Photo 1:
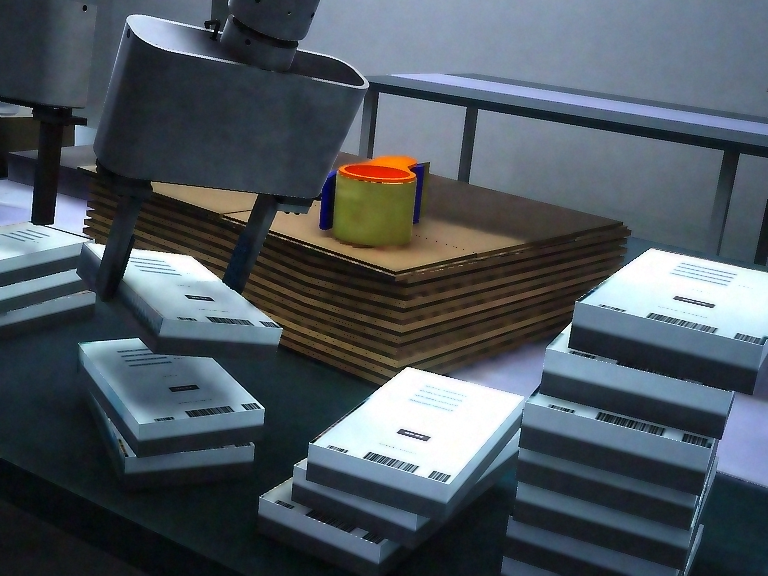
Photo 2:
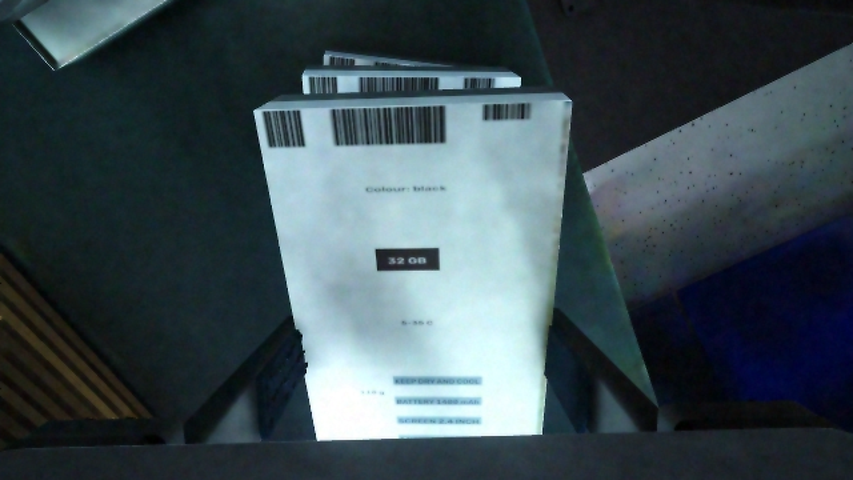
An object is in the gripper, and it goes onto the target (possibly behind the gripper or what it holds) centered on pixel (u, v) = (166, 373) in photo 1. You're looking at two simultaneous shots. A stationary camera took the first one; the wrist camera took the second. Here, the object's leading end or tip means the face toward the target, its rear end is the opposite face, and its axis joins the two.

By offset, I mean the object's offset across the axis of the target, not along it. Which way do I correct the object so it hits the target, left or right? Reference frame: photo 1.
left

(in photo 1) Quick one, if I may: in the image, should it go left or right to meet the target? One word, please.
left

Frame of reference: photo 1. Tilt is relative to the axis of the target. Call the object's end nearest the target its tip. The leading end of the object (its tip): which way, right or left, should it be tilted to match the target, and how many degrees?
Right, 11°

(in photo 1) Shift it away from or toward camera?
Away

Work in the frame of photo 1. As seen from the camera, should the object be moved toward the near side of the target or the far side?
far
